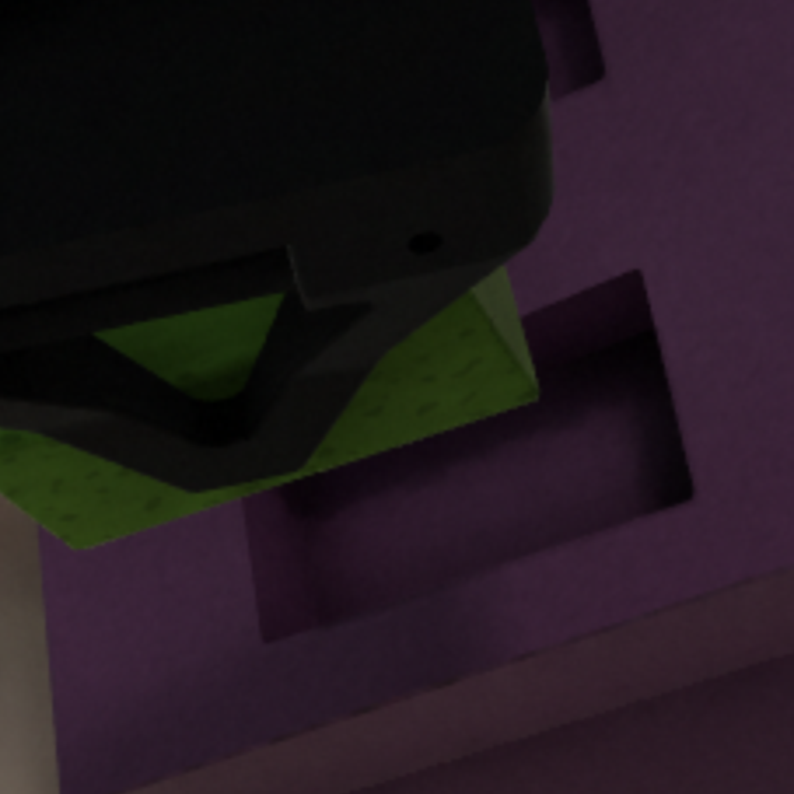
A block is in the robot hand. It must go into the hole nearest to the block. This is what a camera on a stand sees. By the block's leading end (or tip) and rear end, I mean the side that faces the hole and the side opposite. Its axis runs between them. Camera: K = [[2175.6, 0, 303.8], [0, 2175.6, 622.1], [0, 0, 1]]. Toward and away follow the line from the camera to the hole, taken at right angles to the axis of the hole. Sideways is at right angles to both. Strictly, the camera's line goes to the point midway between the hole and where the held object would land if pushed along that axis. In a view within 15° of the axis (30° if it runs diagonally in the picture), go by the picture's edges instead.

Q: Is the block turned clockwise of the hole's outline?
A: No.
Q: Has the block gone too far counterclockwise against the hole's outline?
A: Yes
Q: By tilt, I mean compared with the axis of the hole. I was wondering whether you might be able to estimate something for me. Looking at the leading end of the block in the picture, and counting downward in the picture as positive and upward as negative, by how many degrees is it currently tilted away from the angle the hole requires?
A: +9°
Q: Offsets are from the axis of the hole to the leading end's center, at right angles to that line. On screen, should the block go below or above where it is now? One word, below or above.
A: above
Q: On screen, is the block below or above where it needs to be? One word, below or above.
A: below
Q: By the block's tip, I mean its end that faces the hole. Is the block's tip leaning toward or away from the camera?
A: It's leaning away from the camera.
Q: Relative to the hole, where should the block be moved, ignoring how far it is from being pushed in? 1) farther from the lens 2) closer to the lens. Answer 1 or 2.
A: 1
